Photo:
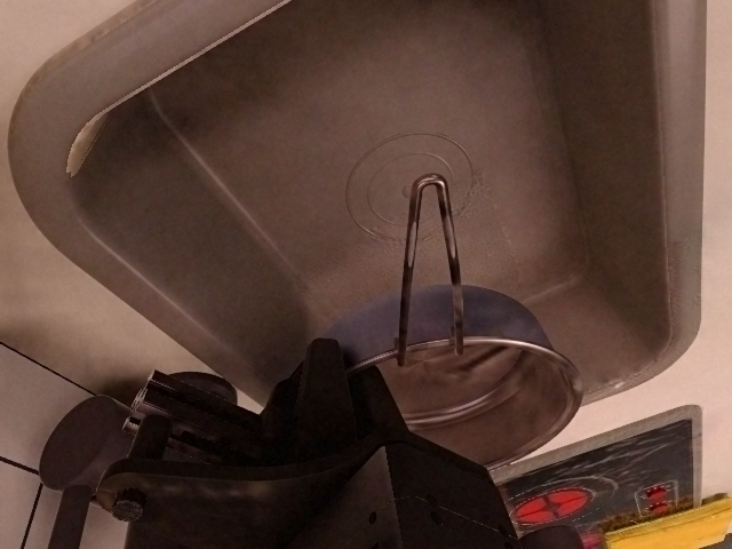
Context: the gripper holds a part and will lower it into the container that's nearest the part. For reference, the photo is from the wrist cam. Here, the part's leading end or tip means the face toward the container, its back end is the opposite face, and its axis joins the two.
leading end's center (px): (422, 358)
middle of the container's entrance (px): (444, 298)
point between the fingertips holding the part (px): (327, 365)
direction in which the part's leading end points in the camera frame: [-0.11, -0.71, 0.70]
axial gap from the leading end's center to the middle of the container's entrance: 7.3 mm
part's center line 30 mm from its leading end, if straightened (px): (442, 430)
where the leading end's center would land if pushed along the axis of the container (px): (418, 343)
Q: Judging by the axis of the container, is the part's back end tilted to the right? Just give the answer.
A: no
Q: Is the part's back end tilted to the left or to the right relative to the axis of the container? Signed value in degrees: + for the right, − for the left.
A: -2
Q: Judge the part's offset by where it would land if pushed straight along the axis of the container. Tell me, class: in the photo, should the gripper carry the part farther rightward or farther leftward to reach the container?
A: It should carry it farther rightward.
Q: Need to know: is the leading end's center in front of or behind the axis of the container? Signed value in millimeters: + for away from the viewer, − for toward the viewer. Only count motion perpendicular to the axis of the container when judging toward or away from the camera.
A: 21.8
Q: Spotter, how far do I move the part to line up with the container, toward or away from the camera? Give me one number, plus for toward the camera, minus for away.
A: +21.8 mm
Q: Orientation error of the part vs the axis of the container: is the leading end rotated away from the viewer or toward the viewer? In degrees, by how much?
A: 0 degrees
